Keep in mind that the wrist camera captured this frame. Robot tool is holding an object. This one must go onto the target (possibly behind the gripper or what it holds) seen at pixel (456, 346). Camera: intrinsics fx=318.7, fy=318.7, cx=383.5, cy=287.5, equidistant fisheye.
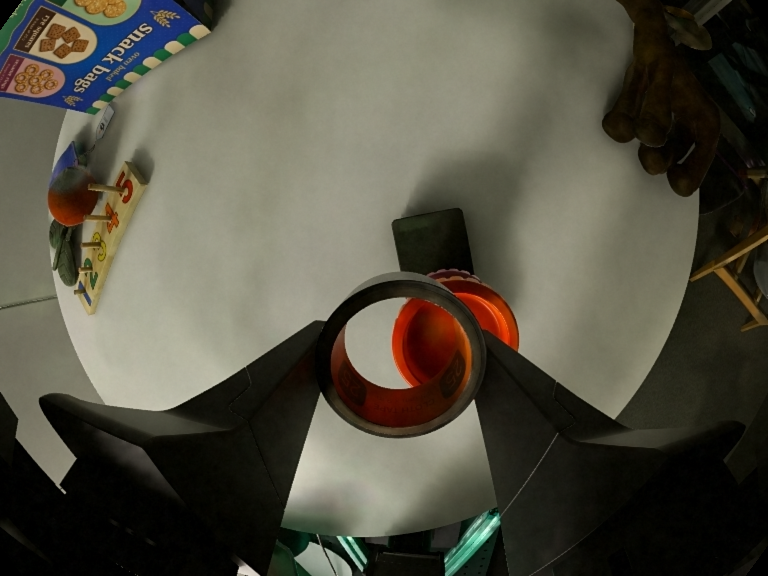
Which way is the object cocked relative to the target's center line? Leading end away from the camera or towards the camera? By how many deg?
0 degrees
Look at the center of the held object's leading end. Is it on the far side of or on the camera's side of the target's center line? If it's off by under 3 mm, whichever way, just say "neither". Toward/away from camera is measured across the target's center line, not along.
camera's side
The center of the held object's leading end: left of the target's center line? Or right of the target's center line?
left
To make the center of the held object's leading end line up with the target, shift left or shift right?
right
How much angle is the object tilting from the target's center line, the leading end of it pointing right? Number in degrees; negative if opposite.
-7
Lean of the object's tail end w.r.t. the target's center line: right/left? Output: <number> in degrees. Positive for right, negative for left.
7
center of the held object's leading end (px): [400, 339]
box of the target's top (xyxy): [391, 280, 519, 403]
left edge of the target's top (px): [390, 344]
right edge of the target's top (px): [519, 346]
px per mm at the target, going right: 2.6
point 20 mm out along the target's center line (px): [460, 365]
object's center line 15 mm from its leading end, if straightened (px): [395, 353]
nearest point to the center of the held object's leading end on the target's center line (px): [459, 357]
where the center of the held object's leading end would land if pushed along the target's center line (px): [403, 329]
